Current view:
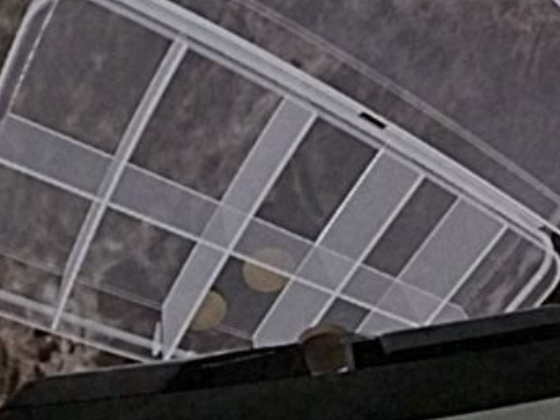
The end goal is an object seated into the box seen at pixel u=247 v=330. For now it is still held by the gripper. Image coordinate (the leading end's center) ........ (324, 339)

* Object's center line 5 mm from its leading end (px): (326, 356)
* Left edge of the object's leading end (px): (297, 344)
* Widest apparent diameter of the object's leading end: 56 px
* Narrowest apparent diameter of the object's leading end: 41 px
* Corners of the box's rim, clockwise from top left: (229, 254), (333, 295), (263, 392), (166, 364)
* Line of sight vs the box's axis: 40.8°
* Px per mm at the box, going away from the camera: 3.7
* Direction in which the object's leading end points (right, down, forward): [-0.14, -0.63, 0.77]
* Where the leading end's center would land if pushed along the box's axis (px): (321, 329)

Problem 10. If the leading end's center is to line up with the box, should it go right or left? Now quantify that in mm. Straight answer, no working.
Left, 15 mm

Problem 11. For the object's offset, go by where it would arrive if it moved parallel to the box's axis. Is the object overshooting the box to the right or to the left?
right

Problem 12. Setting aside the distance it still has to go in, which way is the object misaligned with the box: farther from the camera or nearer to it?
Farther

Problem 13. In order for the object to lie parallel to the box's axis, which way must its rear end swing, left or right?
Right

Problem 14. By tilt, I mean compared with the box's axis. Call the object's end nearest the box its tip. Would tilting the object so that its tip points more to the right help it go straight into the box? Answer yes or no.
no
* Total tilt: 9.9°
